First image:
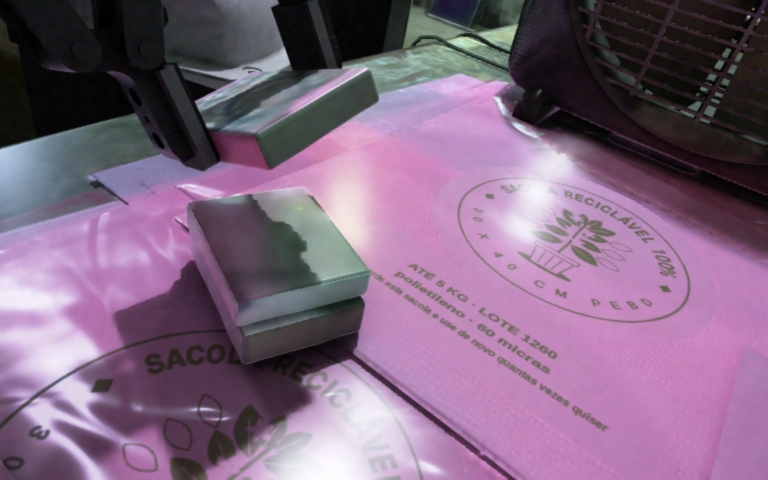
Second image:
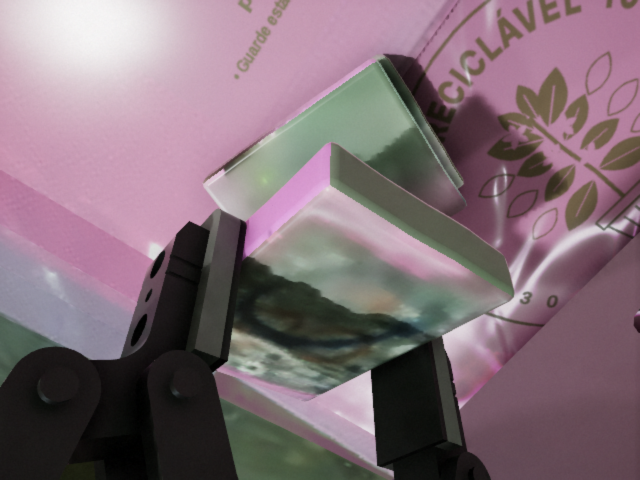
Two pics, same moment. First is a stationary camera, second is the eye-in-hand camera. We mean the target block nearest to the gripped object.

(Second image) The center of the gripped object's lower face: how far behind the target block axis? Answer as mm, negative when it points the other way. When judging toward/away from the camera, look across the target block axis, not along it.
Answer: +8.6
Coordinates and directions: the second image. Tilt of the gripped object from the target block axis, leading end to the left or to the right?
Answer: Right
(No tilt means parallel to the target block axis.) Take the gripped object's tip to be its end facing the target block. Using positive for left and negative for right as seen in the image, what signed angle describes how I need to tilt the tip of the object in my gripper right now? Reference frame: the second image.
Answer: 3°
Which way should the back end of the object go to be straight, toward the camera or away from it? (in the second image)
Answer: Toward the camera, by 28°.
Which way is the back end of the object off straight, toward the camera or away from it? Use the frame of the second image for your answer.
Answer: Away from the camera, by 28°.
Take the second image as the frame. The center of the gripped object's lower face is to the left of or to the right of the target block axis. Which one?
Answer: Left
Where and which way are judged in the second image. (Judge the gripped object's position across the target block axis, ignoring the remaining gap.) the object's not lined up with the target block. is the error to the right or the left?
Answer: to the left
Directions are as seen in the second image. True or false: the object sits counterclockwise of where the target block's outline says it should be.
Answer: True.
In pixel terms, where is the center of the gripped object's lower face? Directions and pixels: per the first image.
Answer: (267, 129)
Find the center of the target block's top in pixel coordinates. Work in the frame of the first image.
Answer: (276, 234)
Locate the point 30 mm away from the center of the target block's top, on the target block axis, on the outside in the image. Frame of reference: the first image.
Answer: (282, 176)
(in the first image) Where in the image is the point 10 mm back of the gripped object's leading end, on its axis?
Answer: (257, 106)
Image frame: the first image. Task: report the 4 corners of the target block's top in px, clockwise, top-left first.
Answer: (185, 200), (305, 184), (374, 271), (237, 303)
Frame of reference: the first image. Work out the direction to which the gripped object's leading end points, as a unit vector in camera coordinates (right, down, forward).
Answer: [0.28, 0.81, 0.51]
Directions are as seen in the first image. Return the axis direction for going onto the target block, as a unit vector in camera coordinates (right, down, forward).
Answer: [-0.19, 0.79, 0.58]
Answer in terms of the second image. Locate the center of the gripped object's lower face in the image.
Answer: (316, 280)
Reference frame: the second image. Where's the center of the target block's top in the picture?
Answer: (334, 196)
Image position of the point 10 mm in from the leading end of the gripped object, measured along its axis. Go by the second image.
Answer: (314, 312)
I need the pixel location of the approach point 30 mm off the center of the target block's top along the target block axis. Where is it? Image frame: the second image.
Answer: (337, 227)
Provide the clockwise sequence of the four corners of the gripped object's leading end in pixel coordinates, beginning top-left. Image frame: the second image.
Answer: (155, 304), (329, 133), (508, 251), (308, 364)
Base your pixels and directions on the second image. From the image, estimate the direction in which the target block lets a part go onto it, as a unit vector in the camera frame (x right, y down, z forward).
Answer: [0.00, -0.38, 0.92]
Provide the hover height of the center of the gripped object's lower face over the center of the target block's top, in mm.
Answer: 46.9
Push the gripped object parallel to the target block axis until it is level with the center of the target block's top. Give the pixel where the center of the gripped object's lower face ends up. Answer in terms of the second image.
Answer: (317, 219)
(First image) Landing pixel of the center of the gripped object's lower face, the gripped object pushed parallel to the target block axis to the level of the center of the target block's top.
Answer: (260, 223)
